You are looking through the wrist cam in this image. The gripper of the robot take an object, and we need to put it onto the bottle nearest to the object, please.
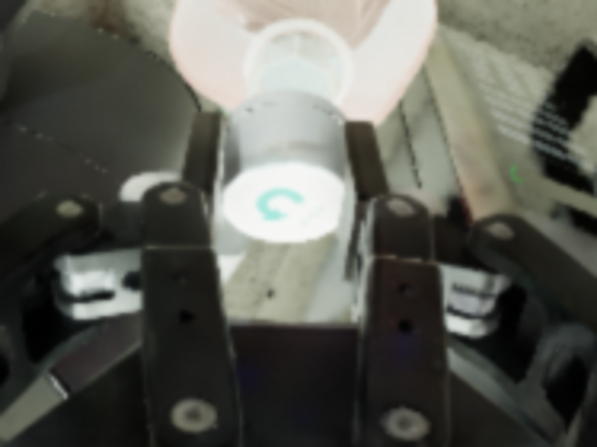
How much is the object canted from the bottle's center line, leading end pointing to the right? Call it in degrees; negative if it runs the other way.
-3
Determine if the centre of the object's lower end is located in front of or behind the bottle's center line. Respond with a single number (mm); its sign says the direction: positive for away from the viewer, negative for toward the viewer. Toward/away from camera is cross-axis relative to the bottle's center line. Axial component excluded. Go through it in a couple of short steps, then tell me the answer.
Leading end at (287, 134), bottle at (291, 98)
Gap along the axis ≈ 20.2 mm
Pushed straight on, it lands at (290, 100)
Its miss has a component of 2.4 px away from the viewer
Scale that way ≈ 3.38 px/mm
Offset = 2.4 / 3.38 = 0.7 mm
Answer: 0.7
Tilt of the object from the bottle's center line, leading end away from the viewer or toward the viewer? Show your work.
Leading end at (287, 134)
20 mm back along its center line: (286, 196)
If it were straight, that would be at (284, 174)
The difference has a component of 24.4 px away from the viewer
At about 3.82 px/mm, that's 24.4 / 3.82 = 6.4 mm
Its rear end leans asin(6.4 / 20) = 19° that way, so its leading end points toward the viewer
Answer: Toward
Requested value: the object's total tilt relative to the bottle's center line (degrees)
19°
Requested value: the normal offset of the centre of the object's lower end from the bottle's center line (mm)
0.8 mm
